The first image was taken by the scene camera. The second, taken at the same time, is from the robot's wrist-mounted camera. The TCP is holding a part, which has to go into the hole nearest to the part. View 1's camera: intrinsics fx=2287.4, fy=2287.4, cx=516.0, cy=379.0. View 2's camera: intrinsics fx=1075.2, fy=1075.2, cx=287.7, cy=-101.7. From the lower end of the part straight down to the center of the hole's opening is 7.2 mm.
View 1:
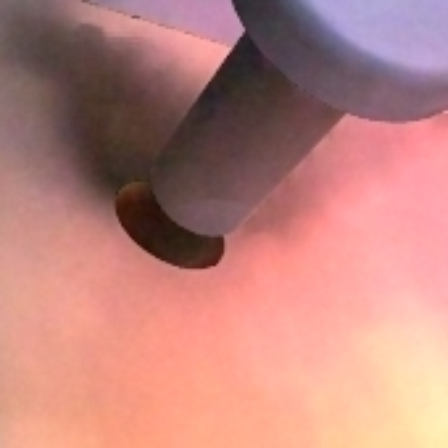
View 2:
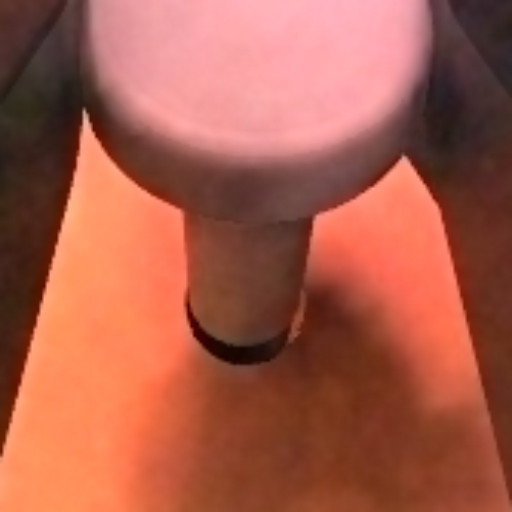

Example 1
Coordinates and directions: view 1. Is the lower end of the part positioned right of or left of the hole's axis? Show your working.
Bottom at (200,189), hole at (170,224)
Gap along the axis ≈ 7.2 mm
Pushed straight in, it lands at (176,227)
Its miss has a component of 6.2 px right
Scale that way ≈ 7.74 px/mm
Offset = 6.2 / 7.74 = 0.8 mm
Final answer: right
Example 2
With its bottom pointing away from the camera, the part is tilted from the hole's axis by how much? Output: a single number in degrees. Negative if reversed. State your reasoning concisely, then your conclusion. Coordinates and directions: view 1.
If it were straight, the part would be seen about 56° from end-on
It's seen about 39° from end-on
Its back end leans 56 - 39 = 17° towards the camera, so its bottom points away from the camera
Final answer: 17
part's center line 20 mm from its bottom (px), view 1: (265,110)
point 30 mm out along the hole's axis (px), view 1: (278,57)
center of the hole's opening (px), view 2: (245,300)
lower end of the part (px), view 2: (244,291)
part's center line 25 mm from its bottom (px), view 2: (249,183)
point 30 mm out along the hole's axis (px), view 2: (272,254)
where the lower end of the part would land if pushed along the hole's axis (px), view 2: (239,301)
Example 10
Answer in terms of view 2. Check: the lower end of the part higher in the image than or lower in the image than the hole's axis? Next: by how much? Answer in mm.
lower, 0.2 mm
